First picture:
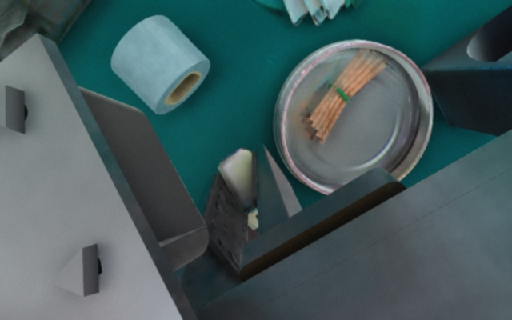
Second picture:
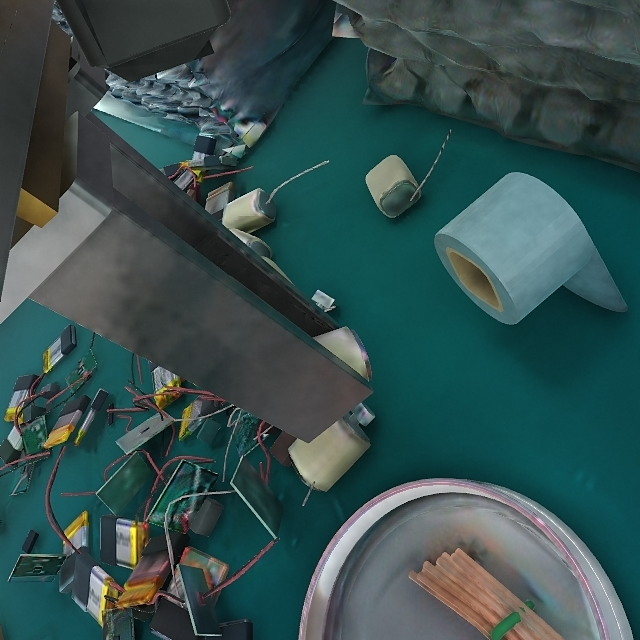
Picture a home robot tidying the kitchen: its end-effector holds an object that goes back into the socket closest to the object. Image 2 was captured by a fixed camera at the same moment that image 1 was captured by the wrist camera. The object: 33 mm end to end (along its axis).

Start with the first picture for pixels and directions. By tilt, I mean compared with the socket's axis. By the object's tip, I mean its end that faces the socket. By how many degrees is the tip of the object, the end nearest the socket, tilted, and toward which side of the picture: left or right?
14° to the right
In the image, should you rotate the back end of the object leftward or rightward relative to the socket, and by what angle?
Rightward, 14°
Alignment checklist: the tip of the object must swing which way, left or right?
left
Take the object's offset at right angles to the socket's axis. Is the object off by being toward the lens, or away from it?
Away from the lens, 1.8 mm.
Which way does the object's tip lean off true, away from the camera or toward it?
Away
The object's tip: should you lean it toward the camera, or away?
toward
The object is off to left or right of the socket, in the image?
Left
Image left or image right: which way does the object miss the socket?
Image left
